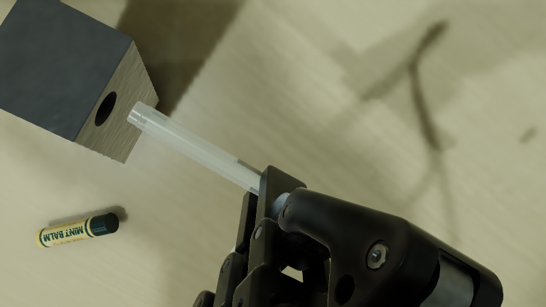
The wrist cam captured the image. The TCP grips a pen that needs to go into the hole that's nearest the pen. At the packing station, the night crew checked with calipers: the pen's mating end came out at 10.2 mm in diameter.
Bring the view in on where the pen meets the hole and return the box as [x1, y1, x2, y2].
[80, 20, 250, 190]
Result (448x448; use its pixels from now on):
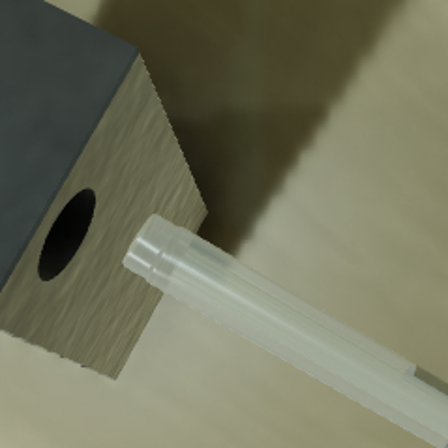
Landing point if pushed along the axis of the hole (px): (75, 208)
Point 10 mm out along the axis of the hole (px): (127, 263)
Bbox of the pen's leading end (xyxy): [121, 212, 154, 264]
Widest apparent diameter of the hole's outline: 104 px
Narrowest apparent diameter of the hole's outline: 34 px
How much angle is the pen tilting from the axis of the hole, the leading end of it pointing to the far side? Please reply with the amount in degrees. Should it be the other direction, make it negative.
-9
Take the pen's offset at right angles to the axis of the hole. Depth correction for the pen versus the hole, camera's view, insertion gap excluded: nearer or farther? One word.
farther
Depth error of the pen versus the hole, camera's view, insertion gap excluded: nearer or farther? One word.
nearer
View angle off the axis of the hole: 73 degrees
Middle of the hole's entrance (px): (67, 234)
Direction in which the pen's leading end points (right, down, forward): [-0.82, -0.50, -0.26]
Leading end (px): (138, 238)
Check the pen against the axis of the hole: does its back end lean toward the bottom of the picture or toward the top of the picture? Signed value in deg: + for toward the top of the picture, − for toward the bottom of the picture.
-5
